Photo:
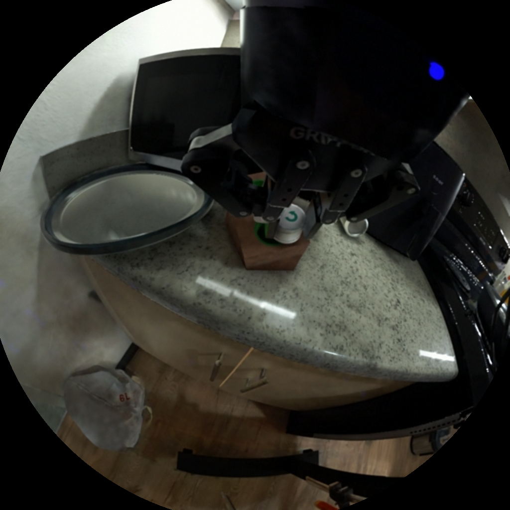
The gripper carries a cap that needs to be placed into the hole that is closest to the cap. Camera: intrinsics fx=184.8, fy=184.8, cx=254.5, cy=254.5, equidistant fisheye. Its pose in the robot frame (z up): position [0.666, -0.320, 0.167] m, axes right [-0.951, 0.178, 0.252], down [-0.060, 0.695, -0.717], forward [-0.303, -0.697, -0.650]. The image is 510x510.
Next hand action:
Tilt the cap's rear end 6.2° to the near side, pivoting on its leading end. Move the cap 1.22 cm left and 0.15 cm to the far side. Then slide it straight in.

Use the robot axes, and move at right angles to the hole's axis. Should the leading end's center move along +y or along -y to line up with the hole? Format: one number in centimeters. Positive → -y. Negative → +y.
0.59

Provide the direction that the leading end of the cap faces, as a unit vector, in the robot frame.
[-0.28, -0.35, -0.89]

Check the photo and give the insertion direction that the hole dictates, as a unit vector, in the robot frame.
[-0.34, -0.43, -0.84]

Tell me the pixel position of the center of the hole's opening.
(272, 229)

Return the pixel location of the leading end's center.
(285, 229)

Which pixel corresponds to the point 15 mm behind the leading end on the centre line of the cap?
(287, 220)

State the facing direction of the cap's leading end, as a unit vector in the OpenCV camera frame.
[-0.02, 0.41, 0.91]

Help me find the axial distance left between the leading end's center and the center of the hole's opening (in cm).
0.73

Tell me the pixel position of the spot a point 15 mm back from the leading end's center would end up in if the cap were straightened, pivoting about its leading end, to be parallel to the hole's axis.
(287, 222)

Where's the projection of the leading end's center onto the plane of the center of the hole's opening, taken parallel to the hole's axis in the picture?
(284, 233)
